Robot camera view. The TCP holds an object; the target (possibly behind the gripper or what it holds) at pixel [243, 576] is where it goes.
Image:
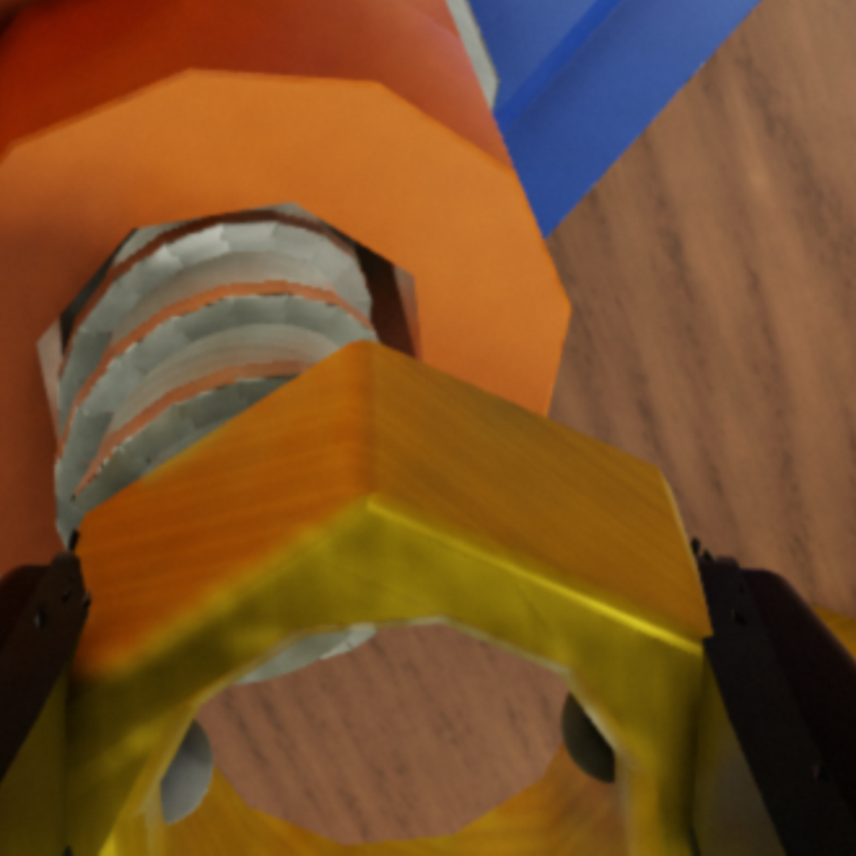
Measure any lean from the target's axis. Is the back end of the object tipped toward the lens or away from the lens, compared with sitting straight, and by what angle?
Toward the lens, 12°
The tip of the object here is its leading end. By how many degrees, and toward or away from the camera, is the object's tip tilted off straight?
12 degrees, away from the camera.
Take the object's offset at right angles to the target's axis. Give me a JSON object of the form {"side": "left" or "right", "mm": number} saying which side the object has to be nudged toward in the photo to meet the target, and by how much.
{"side": "left", "mm": 6.7}
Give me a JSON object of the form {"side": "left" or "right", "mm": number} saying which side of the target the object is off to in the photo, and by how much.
{"side": "right", "mm": 6.7}
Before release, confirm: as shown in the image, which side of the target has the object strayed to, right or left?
Right
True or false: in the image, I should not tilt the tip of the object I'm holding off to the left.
False
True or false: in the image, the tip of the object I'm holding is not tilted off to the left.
True
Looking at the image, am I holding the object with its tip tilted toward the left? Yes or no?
No
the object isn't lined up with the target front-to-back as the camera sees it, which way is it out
back, away from the camera
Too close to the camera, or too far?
Too far.
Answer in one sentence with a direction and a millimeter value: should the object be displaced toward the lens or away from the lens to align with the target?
It should be displaced 0.8 mm toward the lens.
